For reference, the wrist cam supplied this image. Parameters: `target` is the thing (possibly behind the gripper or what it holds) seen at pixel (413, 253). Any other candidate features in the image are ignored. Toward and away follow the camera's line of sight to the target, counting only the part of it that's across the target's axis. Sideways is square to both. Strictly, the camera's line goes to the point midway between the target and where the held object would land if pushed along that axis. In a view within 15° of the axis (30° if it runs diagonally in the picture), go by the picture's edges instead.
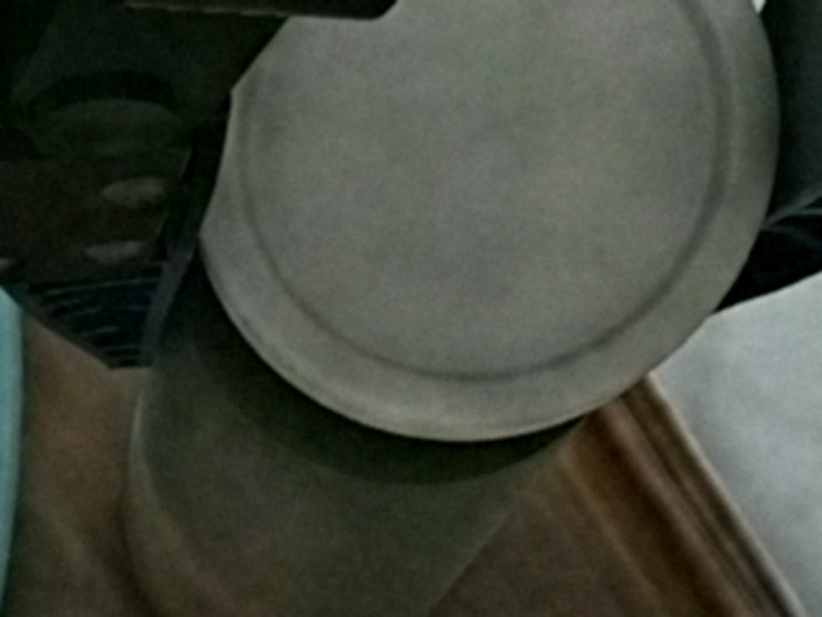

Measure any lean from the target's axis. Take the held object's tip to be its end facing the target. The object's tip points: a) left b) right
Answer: a
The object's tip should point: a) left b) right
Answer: b
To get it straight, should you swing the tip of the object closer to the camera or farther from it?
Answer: closer
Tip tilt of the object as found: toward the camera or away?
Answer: As found, the tip is tilted 3° away from the camera.
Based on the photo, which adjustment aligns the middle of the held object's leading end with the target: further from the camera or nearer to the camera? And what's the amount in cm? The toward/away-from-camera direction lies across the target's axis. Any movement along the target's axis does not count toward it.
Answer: Nearer, 0.26 cm
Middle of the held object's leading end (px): (468, 159)
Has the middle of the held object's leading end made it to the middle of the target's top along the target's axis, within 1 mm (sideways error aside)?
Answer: No
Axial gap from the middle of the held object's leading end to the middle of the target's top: 1.32 cm
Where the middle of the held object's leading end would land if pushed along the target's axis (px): (432, 226)
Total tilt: 3°
